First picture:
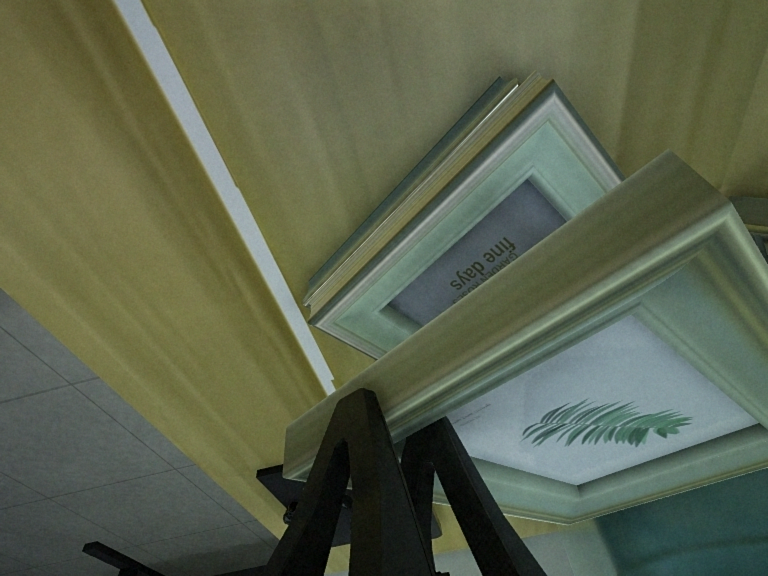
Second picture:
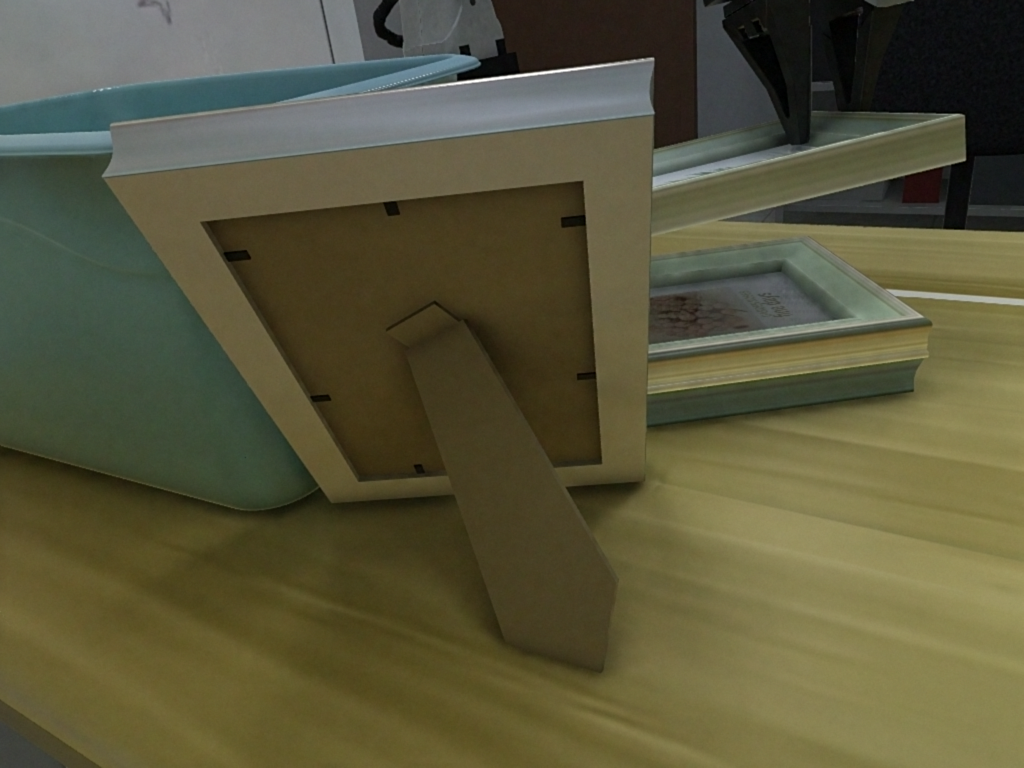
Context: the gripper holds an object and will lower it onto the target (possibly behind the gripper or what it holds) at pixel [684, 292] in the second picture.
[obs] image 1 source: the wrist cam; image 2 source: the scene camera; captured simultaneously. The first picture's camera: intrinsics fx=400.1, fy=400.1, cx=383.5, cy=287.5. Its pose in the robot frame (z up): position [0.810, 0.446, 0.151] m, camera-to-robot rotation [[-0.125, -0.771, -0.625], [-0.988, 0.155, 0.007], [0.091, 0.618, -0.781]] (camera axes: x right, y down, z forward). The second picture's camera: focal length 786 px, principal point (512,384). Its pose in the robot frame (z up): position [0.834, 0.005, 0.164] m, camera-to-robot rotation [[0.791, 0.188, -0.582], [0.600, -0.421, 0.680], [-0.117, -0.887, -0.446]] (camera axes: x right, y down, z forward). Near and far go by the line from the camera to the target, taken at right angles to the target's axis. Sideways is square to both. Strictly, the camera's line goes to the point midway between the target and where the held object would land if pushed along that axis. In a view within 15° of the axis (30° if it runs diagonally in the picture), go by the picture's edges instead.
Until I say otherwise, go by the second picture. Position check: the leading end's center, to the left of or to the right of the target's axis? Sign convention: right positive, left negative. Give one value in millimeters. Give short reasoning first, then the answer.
Leading end at (694,195), target at (684,292)
Gap along the axis ≈ 51.7 mm
Pushed straight on, it lands at (695,291)
Its miss has a component of 11.1 px right
Scale that way ≈ 1.9 px/mm
Offset = 11.1 / 1.9 = 5.8 mm
Final answer: +5.8
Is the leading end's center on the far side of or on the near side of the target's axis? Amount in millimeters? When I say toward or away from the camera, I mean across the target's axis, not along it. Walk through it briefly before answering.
The second picture: leading end at (694,195), target at (684,292)
The first picture: leading end at (581,409), target at (540,328)
Let g be the gap along the axis, d the offset away from the second picture's camera, and s the offset to the right in the second picture
s ≈ 5.9 mm
In the second picture it looks 48.8 mm out along the axis: 0.93 g + 0.36 d = 48.8
In the first picture it looks -1.5 mm across the axis (right is positive): -1.0 d - 0.01 s = -1.5
Solving: g = 51.9 mm, d = 1.4 mm
Final answer: far side, 1.4 mm
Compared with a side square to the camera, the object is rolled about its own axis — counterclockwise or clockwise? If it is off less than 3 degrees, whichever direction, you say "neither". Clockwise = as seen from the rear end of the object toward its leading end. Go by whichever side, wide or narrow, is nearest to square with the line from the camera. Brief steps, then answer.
Across its leading end, its midline runs from (510,240) to (878,151)
Square to the camera, that would run from (513,230) to (899,156)
So it's rolled about 16° counterclockwise
Final answer: counterclockwise
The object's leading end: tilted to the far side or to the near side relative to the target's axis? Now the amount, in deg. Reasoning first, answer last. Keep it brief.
If it were straight, the object would be seen about 76° from end-on
It's seen about 80° from end-on
Its rear end leans 80 - 76 = 4° to the far side, so its leading end points to the near side
Final answer: near side, 4 degrees
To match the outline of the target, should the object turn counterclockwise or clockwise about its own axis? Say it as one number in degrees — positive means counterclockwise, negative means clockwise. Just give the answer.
-2
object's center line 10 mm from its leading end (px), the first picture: (592,432)
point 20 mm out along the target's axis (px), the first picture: (556,357)
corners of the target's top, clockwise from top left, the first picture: (310,326), (557,86), (737,331), (532,445)
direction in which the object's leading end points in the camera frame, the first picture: [-0.09, -0.73, 0.68]
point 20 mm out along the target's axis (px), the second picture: (684,257)
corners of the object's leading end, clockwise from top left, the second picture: (501,220), (816,144), (965,160), (523,267)
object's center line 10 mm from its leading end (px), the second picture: (691,176)
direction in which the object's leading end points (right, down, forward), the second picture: [0.22, 0.91, 0.34]
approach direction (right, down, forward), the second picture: [0.12, 0.89, 0.45]
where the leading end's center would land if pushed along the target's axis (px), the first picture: (533,323)
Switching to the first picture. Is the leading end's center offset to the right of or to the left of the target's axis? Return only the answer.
left
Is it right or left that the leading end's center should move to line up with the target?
right
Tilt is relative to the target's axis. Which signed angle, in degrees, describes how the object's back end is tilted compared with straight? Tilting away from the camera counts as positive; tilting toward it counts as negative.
+7°
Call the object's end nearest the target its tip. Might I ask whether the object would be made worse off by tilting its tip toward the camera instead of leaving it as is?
Yes
